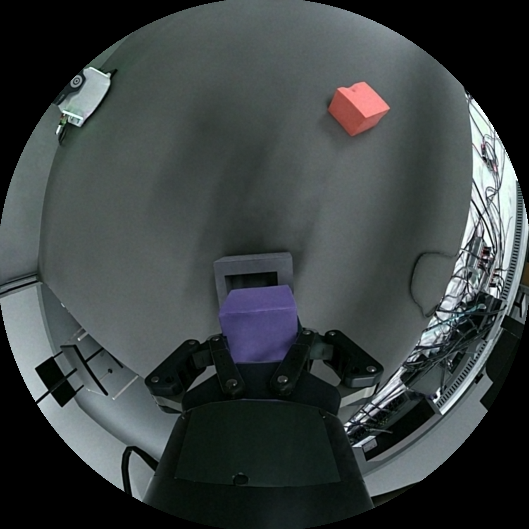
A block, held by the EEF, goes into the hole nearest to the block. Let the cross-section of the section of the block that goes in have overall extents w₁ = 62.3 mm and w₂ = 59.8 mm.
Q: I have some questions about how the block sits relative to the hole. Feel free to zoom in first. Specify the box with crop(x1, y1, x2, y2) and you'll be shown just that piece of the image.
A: crop(190, 240, 330, 380)
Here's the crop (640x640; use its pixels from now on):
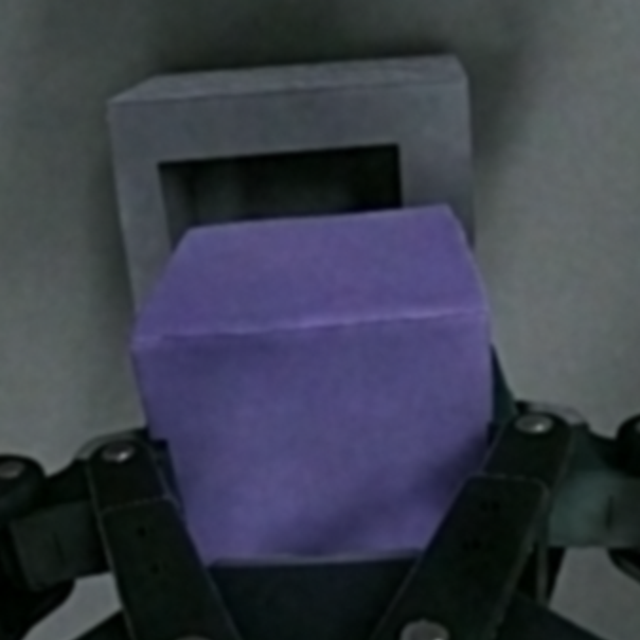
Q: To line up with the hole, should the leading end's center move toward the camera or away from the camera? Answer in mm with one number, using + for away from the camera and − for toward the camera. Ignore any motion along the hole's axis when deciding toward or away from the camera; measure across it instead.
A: -4.2
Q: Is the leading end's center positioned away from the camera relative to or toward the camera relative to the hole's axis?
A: away
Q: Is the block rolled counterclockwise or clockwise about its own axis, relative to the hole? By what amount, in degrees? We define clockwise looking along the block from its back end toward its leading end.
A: 0°
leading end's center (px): (326, 326)
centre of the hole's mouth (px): (288, 263)
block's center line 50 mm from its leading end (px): (327, 440)
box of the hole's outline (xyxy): [157, 143, 411, 364]
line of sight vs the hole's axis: 22°
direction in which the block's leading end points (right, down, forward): [-0.02, -0.20, 0.98]
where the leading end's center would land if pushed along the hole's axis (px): (333, 290)
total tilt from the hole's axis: 5°
